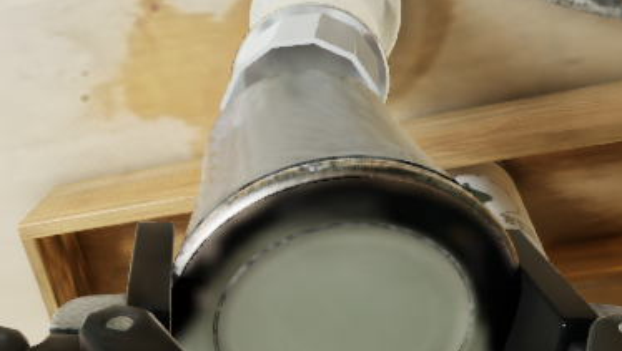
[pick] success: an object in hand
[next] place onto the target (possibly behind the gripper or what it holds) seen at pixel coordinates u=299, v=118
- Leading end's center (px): [301, 160]
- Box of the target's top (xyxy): [221, 37, 381, 192]
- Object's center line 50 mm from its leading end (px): [332, 288]
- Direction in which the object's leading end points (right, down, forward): [0.00, -0.57, 0.82]
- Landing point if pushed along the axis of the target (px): [305, 138]
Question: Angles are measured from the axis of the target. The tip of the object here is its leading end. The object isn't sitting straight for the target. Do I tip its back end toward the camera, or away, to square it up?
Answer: Toward
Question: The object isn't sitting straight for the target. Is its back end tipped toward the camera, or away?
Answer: Away
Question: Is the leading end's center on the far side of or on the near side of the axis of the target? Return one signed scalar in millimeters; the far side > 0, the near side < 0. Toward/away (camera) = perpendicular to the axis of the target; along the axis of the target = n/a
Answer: 5
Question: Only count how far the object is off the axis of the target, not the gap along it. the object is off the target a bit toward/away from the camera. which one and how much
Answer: away, 5 mm
